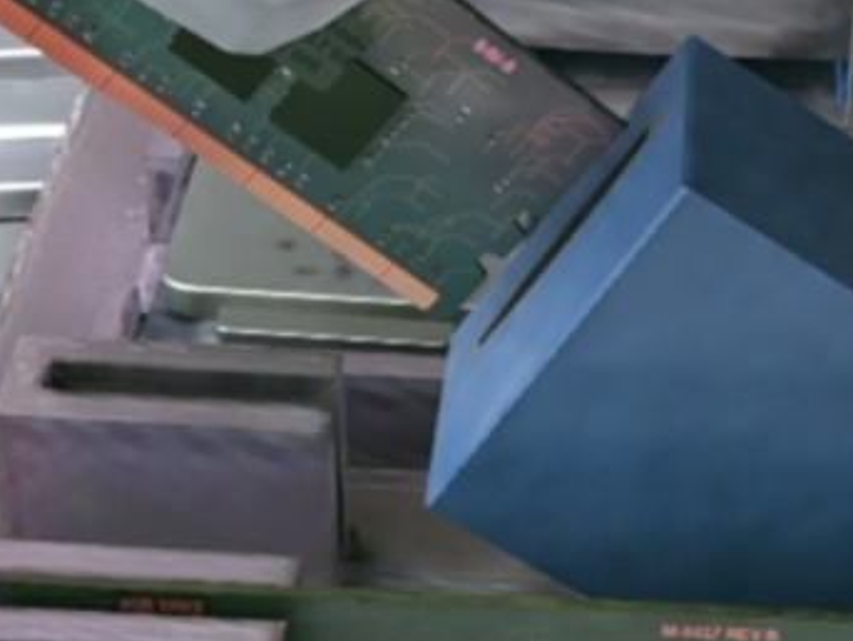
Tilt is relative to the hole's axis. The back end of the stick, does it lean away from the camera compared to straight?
No

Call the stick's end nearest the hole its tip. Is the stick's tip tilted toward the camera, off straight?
No.

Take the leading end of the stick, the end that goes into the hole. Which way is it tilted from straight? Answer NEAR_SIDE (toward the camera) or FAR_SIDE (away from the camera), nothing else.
FAR_SIDE

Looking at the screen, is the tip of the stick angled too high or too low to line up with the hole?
Too low

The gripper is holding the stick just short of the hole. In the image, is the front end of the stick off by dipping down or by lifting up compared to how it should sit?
down

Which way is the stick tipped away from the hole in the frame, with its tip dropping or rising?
dropping
